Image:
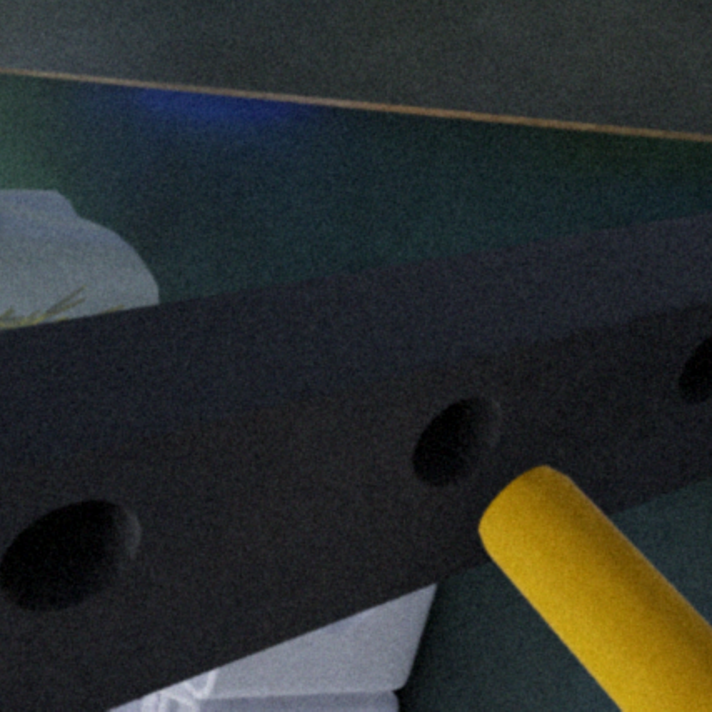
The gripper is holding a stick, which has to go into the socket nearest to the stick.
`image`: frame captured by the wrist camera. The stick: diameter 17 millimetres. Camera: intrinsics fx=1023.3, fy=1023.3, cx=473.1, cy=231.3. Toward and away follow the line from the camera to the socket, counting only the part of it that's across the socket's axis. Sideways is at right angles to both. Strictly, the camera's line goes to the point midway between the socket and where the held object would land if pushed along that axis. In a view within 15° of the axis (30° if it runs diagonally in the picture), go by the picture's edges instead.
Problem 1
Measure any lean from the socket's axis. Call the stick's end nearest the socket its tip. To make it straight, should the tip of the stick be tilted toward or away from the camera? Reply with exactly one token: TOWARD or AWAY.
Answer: AWAY
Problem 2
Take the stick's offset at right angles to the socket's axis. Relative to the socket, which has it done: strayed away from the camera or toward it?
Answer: away
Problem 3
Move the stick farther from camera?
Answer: No
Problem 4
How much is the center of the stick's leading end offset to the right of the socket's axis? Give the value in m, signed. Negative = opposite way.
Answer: 0.000
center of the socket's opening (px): (458, 442)
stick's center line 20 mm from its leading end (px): (603, 598)
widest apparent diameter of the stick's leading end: 102 px
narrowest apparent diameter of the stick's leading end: 36 px
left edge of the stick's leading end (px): (478, 537)
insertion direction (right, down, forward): [-0.56, -0.45, 0.69]
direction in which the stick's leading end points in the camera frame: [-0.62, -0.57, 0.54]
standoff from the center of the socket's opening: 0.014 m
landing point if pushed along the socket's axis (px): (465, 447)
